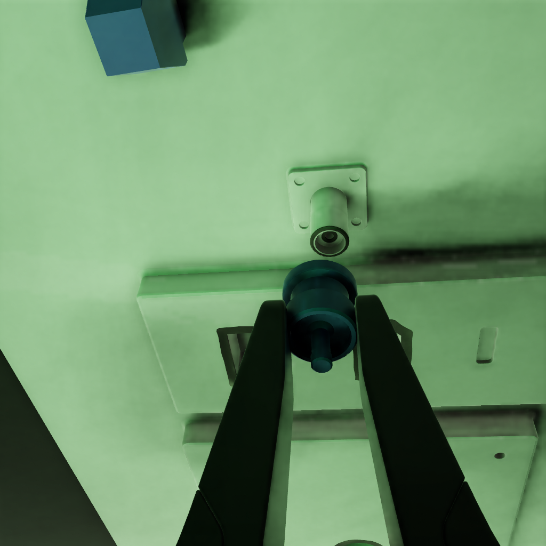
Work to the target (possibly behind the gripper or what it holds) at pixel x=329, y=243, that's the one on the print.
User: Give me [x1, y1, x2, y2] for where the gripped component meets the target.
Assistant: [200, 170, 470, 440]
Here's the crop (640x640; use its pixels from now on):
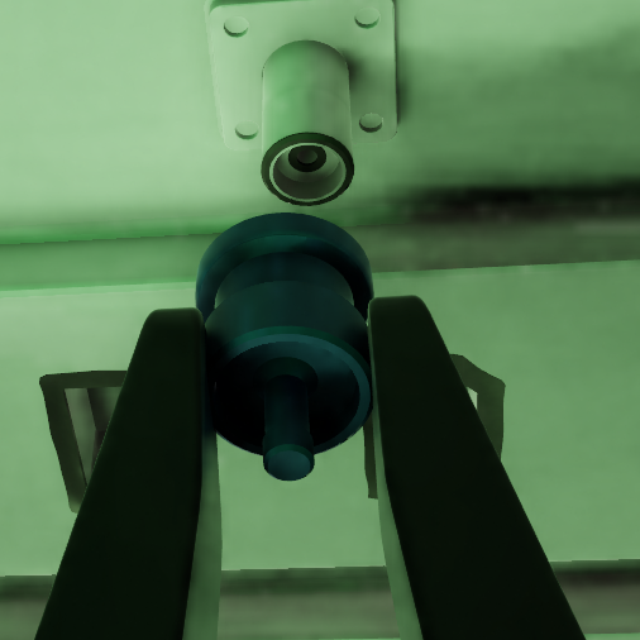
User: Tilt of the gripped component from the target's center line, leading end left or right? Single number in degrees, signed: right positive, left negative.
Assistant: -1
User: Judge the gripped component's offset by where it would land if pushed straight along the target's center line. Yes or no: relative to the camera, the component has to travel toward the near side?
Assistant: Yes
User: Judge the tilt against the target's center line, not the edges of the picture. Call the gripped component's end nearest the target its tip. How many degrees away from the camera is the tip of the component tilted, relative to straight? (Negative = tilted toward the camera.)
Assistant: 6°
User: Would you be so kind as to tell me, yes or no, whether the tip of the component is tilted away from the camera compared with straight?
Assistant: Yes
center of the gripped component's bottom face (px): (283, 279)
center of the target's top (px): (307, 172)
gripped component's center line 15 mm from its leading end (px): (286, 398)
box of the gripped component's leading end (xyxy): [196, 208, 371, 345]
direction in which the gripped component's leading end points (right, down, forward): [0.05, -0.59, 0.81]
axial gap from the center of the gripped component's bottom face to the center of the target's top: 13.1 mm
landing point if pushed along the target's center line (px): (283, 180)
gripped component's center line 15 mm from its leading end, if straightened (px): (284, 412)
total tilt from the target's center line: 6°
